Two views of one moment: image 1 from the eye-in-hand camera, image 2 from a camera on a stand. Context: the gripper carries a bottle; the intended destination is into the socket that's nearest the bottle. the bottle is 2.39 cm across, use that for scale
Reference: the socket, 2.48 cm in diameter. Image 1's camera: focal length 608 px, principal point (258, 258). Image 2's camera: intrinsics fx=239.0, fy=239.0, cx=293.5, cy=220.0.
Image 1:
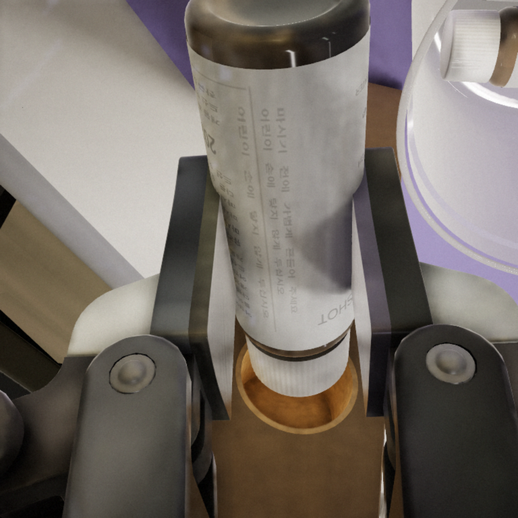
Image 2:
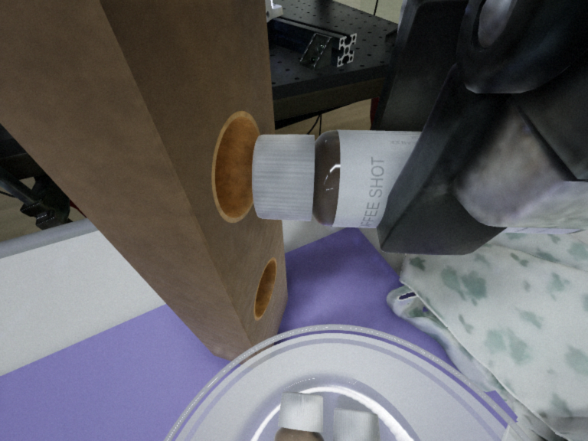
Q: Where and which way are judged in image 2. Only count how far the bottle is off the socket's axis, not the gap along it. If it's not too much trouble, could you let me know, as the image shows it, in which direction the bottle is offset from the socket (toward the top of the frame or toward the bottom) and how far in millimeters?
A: Toward the bottom of the frame, 1 mm

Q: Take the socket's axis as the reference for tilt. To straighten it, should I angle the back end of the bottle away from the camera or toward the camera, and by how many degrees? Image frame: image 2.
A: Toward the camera, 11 degrees

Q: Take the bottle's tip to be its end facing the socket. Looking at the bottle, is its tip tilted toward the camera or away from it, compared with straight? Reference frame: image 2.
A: toward

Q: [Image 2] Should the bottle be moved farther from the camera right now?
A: No

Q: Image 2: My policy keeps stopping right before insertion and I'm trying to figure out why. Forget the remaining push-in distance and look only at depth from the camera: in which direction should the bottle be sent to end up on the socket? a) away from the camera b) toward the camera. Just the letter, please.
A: b

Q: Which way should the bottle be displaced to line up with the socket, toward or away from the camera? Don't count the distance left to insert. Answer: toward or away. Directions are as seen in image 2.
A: toward

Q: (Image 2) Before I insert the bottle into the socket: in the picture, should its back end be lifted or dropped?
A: Dropped
